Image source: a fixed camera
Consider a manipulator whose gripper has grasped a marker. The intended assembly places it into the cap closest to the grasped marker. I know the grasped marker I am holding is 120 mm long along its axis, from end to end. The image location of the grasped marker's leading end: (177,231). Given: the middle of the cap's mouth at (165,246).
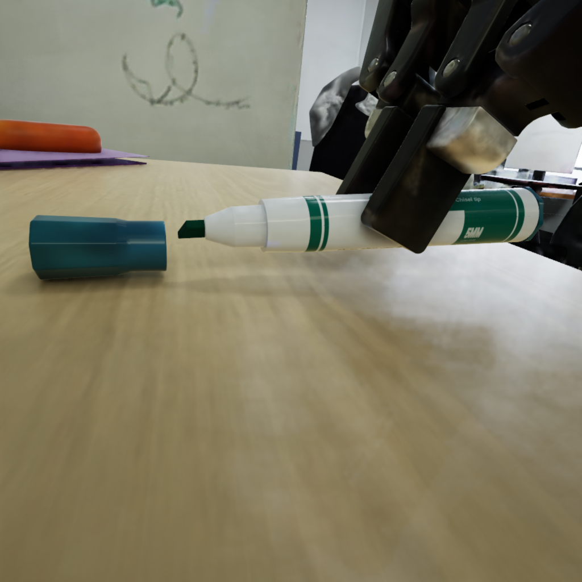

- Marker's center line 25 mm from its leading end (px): (263,228)
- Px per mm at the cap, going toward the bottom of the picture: 3.4
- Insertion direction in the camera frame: [-0.94, 0.05, -0.32]
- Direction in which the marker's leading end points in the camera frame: [-0.96, 0.08, -0.26]
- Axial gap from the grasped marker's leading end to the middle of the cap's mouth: 3.4 mm
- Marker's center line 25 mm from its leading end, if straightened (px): (262,231)
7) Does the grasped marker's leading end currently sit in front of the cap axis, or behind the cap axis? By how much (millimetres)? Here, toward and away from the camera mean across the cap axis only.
Hard to tell from this view: probably between 26.0 mm in front and 1.0 mm behind. I'd look again from closer, or from another side.
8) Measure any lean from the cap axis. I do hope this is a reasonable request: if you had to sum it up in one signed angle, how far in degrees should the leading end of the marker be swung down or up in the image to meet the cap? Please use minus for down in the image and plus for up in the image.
+2°
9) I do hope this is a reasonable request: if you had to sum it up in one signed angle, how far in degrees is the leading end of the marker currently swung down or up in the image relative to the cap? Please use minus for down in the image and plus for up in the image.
-2°
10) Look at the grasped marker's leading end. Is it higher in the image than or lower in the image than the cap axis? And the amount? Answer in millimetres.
Higher, 4.0 mm
